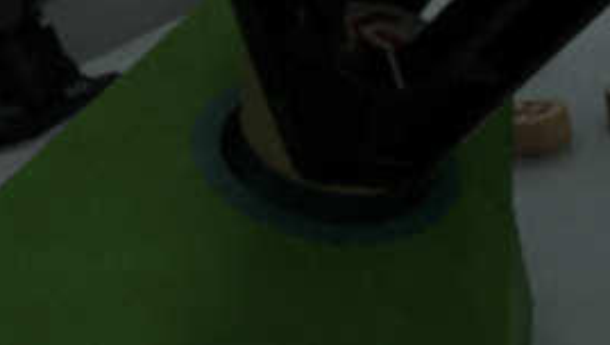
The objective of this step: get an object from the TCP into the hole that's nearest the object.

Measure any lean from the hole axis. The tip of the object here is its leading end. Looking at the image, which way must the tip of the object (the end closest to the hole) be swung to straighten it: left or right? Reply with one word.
left

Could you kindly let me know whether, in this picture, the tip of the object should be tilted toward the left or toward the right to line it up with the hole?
The tip should be tilted toward the left.

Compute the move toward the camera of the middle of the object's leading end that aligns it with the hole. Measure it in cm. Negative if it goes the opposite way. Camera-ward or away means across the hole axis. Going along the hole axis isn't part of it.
0.02

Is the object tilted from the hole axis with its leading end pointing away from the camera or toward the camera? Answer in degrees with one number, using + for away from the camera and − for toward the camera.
1

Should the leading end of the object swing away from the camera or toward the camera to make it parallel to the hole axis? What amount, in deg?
Toward, 1°
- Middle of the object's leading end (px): [344, 131]
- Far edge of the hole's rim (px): [346, 93]
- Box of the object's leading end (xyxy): [240, 77, 442, 198]
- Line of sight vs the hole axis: 54°
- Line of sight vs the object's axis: 54°
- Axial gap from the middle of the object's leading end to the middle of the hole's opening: 0.28 cm
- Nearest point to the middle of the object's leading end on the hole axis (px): [337, 130]
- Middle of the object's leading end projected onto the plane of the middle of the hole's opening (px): [340, 149]
